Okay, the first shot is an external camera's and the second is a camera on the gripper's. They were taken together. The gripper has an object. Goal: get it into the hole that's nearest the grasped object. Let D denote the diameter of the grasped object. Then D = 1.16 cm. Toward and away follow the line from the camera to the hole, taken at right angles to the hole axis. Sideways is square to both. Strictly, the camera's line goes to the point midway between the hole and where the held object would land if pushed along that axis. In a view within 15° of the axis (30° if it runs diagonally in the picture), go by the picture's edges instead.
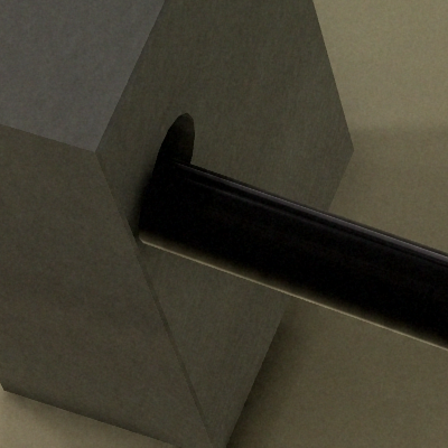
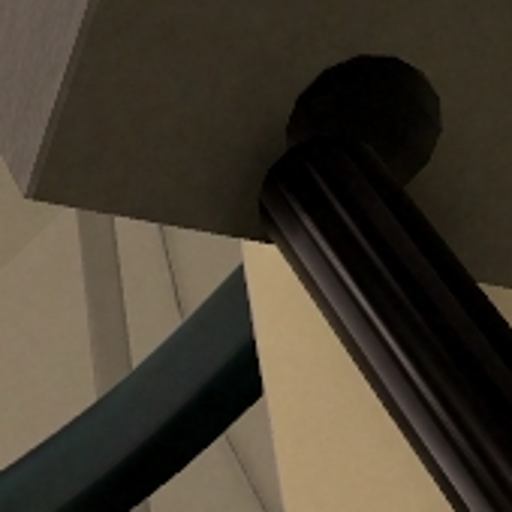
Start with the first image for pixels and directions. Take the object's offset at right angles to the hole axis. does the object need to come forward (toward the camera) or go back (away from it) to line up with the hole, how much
back, 4.2 mm
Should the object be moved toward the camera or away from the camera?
away from the camera
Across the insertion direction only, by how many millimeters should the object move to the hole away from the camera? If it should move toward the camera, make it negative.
+4.2 mm
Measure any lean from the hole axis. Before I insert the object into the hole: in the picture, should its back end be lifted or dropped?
Lifted
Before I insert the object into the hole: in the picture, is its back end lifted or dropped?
Dropped
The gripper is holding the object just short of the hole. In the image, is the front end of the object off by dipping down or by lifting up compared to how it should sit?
up
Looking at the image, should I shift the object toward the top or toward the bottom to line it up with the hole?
Shift it toward the top of the image.
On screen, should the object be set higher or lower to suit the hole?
higher
